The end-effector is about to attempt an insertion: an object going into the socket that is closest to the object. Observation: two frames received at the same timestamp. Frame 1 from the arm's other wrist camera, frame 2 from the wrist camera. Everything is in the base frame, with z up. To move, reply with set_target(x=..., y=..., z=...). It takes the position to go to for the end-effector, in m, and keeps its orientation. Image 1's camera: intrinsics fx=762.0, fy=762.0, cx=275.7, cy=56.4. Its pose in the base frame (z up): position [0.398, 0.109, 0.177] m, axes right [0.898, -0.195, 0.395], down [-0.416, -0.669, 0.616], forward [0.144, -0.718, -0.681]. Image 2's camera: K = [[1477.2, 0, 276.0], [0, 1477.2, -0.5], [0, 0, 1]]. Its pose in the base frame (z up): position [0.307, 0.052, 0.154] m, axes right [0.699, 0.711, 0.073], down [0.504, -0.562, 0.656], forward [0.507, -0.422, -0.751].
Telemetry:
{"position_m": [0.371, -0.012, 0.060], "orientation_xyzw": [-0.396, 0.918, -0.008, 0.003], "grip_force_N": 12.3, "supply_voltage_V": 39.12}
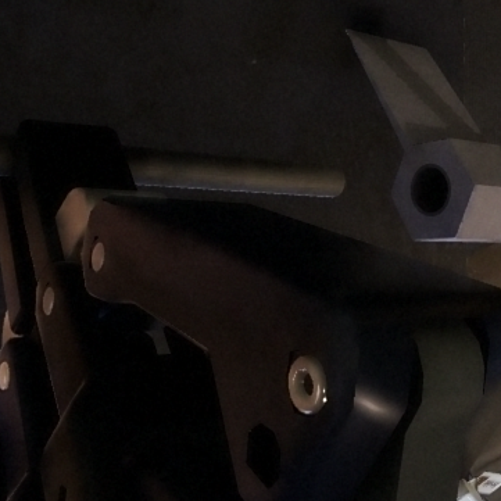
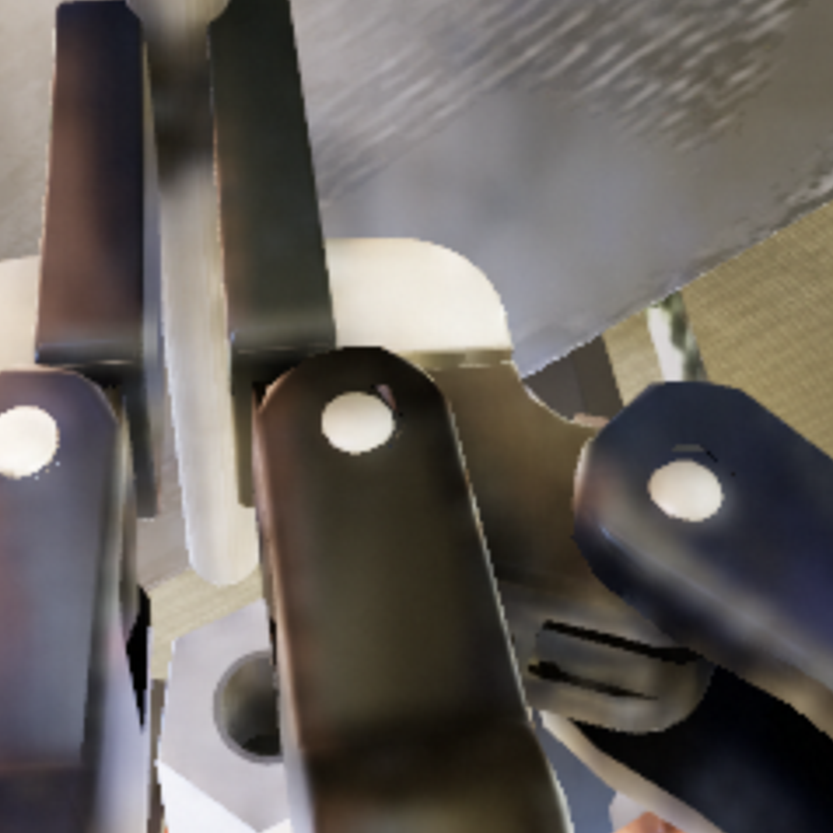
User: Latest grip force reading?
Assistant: 12.3 N
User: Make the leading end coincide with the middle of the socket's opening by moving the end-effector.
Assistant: set_target(x=0.397, y=-0.030, z=0.065)
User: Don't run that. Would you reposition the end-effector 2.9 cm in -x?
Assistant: set_target(x=0.342, y=-0.012, z=0.060)
